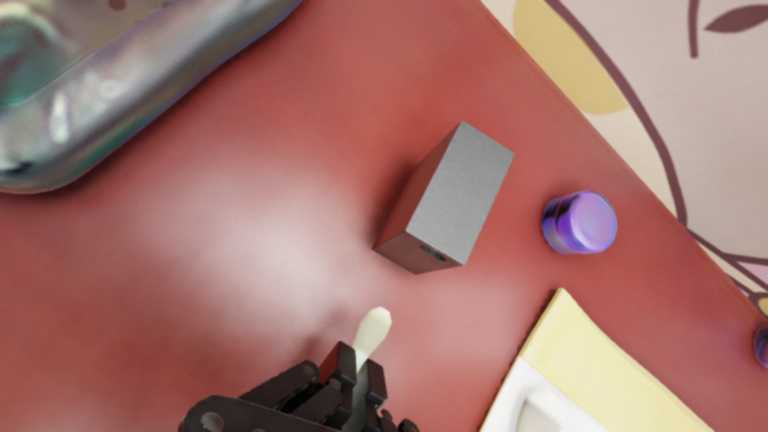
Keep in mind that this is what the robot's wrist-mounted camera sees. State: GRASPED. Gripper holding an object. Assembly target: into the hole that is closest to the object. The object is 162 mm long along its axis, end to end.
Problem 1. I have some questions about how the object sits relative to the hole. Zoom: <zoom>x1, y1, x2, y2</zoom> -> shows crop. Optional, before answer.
<zoom>320, 180, 530, 390</zoom>
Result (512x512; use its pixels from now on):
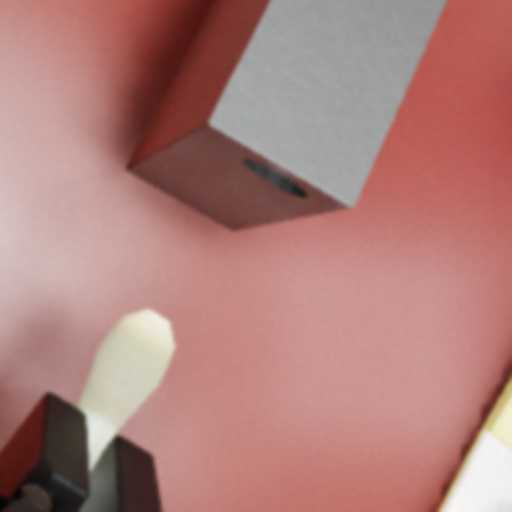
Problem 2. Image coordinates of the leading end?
(159, 315)
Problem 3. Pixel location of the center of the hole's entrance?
(275, 178)
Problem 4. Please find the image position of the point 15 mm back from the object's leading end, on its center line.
(107, 401)
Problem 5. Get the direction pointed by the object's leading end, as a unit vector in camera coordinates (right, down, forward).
[0.52, -0.83, 0.18]
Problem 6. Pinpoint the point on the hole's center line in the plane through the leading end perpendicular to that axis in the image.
(200, 333)
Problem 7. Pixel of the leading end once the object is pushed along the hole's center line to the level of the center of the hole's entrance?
(233, 165)
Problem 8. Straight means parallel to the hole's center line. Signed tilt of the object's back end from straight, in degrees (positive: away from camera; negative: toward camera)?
+6°
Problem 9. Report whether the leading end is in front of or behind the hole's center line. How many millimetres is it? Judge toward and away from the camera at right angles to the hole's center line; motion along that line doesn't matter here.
4 mm behind
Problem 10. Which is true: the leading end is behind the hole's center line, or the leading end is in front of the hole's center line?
behind
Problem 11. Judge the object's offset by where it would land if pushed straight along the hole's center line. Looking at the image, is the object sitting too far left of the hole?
Yes
